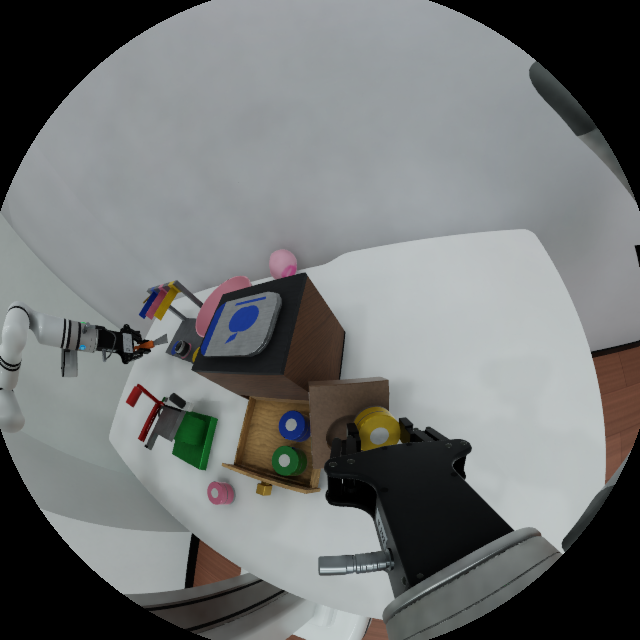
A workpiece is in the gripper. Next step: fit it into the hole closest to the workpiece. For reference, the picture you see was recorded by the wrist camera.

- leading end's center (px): (372,424)
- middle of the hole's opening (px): (349,436)
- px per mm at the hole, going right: 1.0
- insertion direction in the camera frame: [-0.08, 0.10, 0.99]
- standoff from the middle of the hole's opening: 4 mm
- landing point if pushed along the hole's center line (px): (371,422)

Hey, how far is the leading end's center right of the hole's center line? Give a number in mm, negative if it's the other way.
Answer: 21

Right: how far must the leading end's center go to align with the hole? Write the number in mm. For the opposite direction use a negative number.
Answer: -21

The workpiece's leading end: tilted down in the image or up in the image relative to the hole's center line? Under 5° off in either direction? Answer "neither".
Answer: neither

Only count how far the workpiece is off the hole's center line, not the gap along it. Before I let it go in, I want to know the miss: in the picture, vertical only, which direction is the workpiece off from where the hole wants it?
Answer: Up

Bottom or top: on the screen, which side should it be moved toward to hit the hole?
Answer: bottom

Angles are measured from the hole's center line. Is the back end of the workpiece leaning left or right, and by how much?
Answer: Left, 5°
